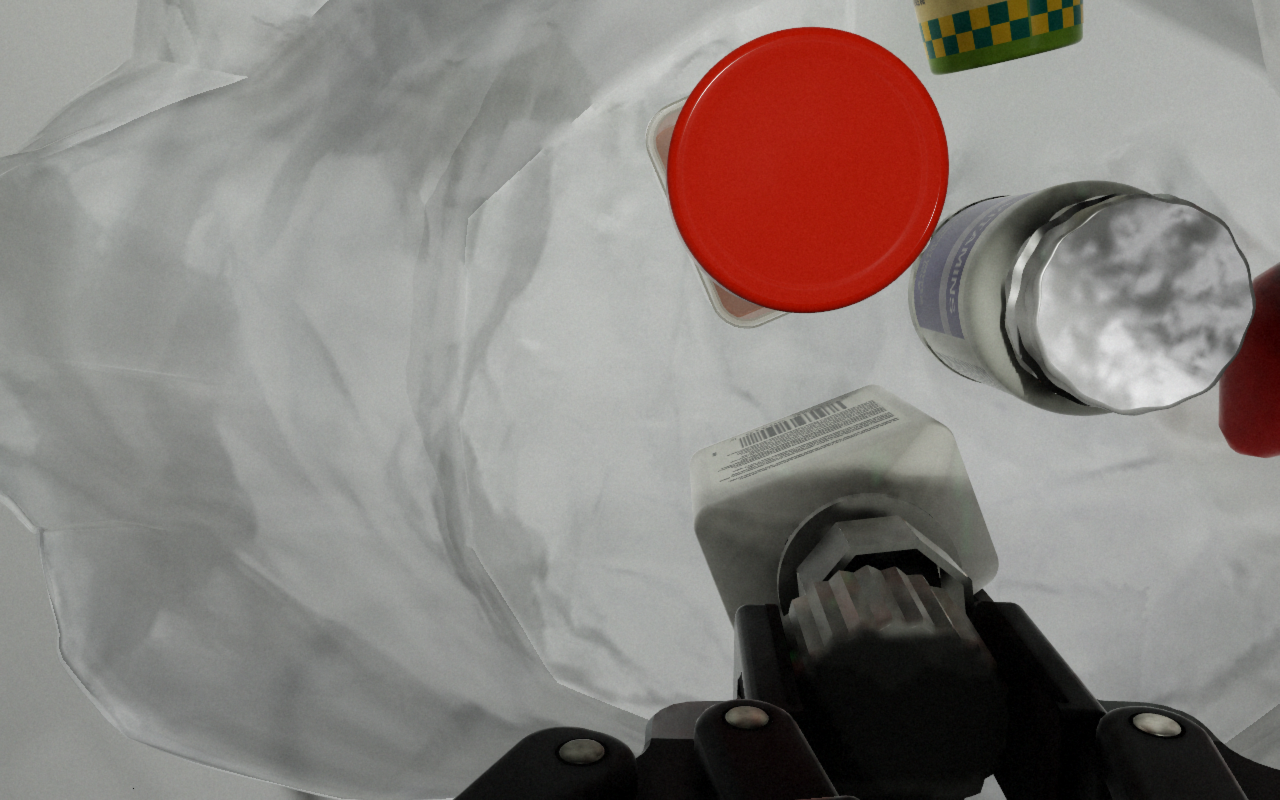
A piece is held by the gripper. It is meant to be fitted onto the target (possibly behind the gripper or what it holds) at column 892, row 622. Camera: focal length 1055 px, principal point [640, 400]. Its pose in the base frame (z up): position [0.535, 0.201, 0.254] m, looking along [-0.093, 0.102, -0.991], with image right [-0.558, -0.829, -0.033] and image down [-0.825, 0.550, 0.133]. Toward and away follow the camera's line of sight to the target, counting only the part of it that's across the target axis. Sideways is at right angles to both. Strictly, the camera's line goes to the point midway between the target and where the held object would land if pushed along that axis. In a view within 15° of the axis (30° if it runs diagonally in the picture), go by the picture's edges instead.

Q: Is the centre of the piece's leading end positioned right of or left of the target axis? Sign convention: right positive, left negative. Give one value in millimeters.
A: -6.1
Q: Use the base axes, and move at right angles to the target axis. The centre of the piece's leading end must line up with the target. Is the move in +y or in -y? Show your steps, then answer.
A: Move right ≈ 6.1 mm, along [-0.09, -1.00, 0.00]
Move away from the camera ≈ -3.6 mm, along [-1.00, 0.09, 0.00]
y: 6.1 × -1.0 + -3.6 × 0.09 = -6.4 mm
=> -y
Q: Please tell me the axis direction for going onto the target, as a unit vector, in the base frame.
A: [0.00, 0.00, -1.00]
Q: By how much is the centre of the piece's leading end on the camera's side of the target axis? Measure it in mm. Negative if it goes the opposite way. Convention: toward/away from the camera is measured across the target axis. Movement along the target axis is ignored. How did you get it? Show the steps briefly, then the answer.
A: Leading end at [871, 664], target at [892, 622]
Gap along the axis ≈ 2.0 mm
Pushed straight on, it lands at [868, 659]
Its miss has a component of 22.1 px away from the camera
Scale that way ≈ 6.12 px/mm
Offset = 22.1 / 6.12 = 3.6 mm
=> -3.6
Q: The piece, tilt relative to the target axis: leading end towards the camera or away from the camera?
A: Towards
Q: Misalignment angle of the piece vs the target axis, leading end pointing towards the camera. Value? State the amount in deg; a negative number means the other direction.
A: +4
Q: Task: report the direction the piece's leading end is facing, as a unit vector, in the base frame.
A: [0.07, -0.04, -1.00]
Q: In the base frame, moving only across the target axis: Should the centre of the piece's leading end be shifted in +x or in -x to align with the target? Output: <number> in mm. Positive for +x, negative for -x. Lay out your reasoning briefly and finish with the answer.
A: Move right ≈ 6.1 mm, along [-0.09, -1.00, 0.00]
Move away from the camera ≈ -3.6 mm, along [-1.00, 0.09, 0.00]
x: 6.1 × -0.09 + -3.6 × -1.0 = 3.1 mm
=> +3.1
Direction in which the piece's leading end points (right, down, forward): [0.02, -0.21, 0.98]
